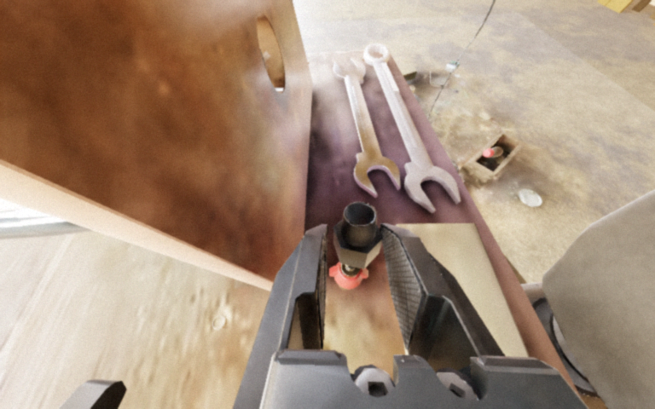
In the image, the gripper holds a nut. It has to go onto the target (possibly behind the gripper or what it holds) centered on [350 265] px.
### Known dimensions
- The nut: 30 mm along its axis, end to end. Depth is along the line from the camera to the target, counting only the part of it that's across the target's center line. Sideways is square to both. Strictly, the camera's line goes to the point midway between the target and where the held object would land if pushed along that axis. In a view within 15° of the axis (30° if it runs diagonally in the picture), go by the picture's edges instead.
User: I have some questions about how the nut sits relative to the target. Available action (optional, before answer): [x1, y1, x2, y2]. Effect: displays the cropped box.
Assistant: [300, 200, 400, 300]
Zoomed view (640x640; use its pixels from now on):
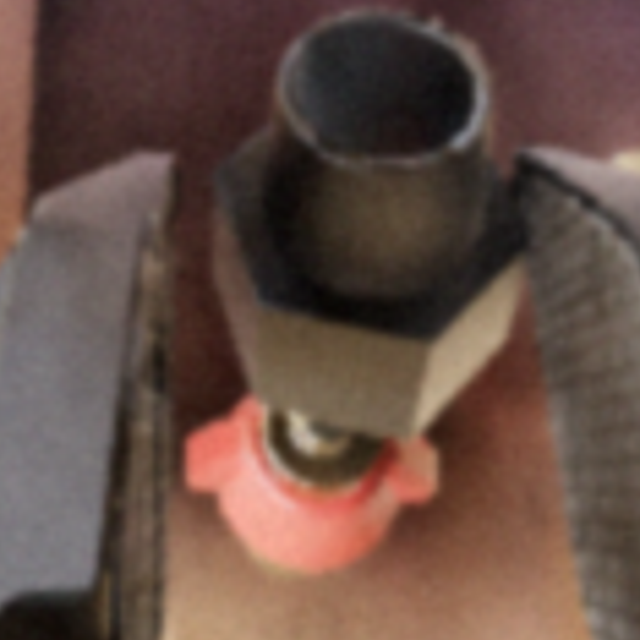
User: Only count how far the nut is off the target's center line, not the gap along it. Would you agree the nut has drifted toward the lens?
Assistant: No
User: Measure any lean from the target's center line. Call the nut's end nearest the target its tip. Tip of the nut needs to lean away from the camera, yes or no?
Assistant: Yes
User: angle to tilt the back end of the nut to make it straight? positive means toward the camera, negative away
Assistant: +11°
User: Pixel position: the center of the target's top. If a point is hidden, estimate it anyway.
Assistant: (325, 416)
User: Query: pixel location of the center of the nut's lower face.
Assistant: (355, 310)
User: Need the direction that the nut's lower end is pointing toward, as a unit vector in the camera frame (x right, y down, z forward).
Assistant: [0.03, 0.67, 0.74]
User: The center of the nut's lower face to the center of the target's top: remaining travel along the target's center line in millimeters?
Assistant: 4 mm
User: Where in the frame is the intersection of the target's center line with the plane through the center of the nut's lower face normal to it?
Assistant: (329, 404)
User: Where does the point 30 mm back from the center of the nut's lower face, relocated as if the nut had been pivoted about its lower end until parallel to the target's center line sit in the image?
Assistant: (402, 164)
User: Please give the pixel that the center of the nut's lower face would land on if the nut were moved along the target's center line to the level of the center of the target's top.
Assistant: (351, 324)
